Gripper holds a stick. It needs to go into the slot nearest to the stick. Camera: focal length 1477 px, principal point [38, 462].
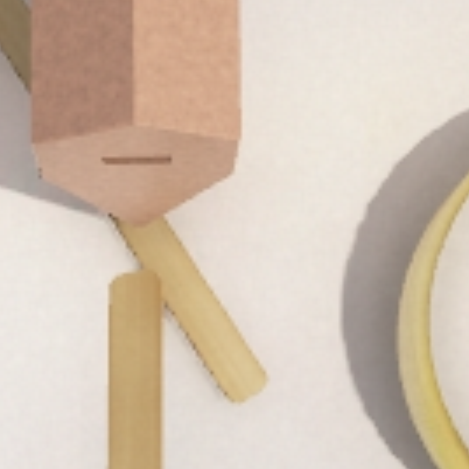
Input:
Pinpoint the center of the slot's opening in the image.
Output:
[136, 160]
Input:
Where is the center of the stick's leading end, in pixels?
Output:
[136, 272]
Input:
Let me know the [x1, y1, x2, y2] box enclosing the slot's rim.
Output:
[101, 155, 171, 164]
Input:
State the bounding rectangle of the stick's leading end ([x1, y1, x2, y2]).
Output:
[110, 267, 161, 278]
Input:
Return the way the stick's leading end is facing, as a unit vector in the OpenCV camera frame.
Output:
[0.02, -0.97, 0.26]
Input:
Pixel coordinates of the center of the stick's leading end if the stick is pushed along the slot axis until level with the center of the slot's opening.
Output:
[135, 160]
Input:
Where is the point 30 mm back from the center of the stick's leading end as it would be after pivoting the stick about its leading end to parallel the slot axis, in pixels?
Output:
[137, 444]
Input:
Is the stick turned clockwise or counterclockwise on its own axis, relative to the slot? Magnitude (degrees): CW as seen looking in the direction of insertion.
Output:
Hard to tell from this view: probably between 3.0° counterclockwise and 33.0° counterclockwise. A closer look or another angle would help.
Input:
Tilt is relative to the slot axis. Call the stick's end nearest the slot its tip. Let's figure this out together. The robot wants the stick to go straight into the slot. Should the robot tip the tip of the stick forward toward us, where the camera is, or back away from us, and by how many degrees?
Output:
Forward toward us, 10.4 degrees.
